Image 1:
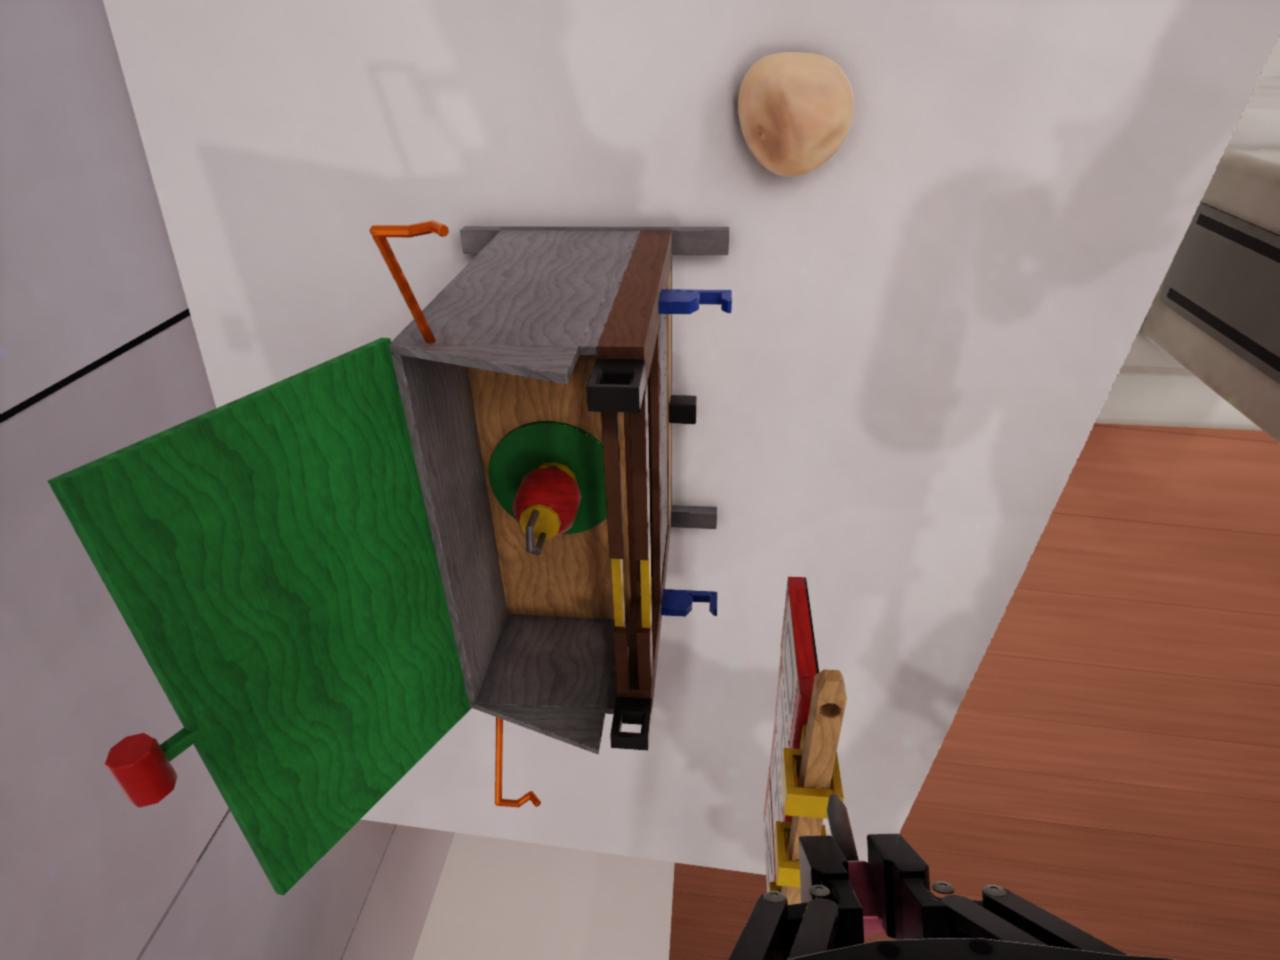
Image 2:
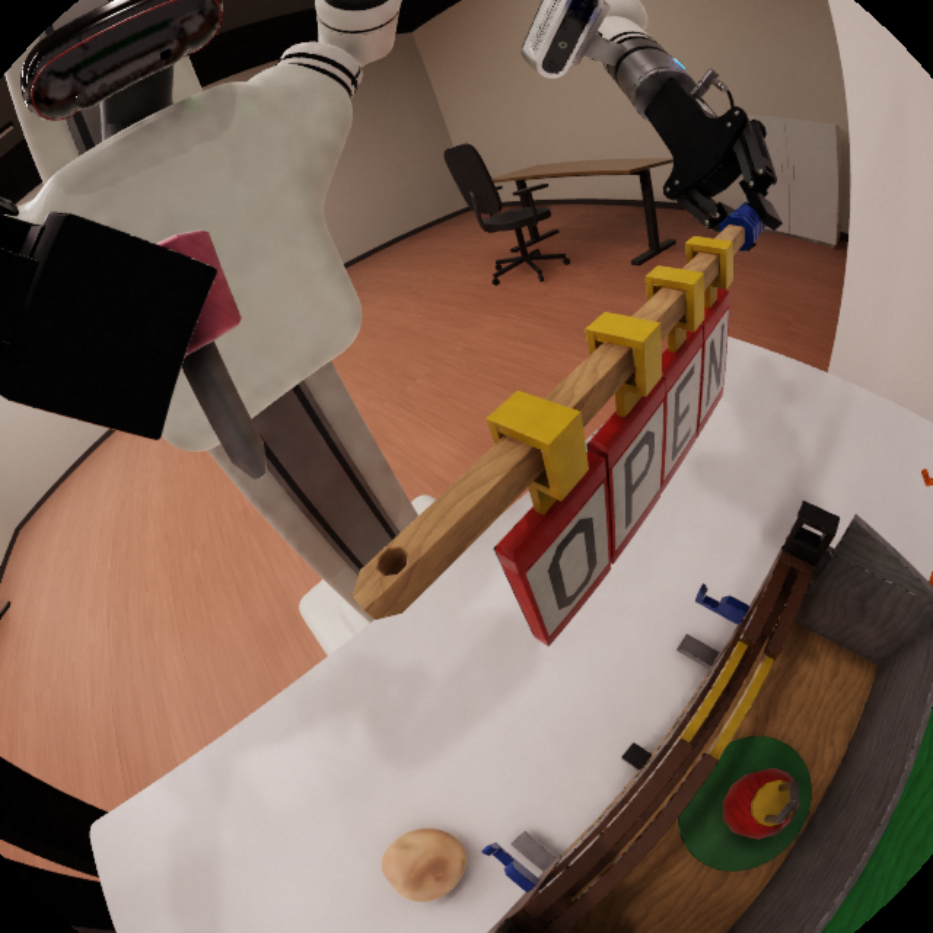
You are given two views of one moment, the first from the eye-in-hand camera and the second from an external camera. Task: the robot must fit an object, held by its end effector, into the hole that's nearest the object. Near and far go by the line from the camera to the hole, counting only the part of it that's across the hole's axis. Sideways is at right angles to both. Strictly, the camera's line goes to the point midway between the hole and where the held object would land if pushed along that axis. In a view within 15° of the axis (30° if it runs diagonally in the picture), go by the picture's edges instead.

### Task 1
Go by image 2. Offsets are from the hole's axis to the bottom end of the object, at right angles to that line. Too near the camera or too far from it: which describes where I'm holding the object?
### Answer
Too near the camera.

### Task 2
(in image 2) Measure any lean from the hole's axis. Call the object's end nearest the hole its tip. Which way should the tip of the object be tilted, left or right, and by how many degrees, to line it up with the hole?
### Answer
Right, 8 degrees

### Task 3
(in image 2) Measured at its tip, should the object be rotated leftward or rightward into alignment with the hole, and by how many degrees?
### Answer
Rightward, 8°

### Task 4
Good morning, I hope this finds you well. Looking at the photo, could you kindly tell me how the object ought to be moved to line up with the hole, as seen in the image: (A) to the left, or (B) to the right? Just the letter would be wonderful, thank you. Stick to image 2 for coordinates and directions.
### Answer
B

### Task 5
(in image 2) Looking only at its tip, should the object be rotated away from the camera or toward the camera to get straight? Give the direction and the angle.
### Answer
Away from the camera, 7°
